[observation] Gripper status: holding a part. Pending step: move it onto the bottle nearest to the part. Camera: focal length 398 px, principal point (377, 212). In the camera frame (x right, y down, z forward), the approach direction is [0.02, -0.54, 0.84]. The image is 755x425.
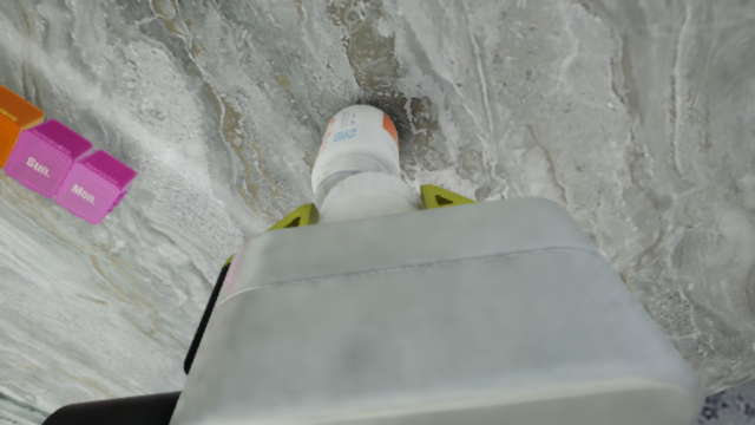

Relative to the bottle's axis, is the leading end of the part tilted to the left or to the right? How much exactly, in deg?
2 deg left
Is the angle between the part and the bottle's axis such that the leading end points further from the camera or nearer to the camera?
further
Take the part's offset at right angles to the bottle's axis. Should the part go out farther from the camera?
Yes
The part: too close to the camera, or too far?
Too close
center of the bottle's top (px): (353, 206)
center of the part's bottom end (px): (372, 220)
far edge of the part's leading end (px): (367, 264)
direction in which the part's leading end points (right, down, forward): [-0.02, -0.43, 0.90]
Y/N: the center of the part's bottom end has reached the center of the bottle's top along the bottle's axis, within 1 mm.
no
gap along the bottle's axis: 18 mm
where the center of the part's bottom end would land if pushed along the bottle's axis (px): (373, 197)
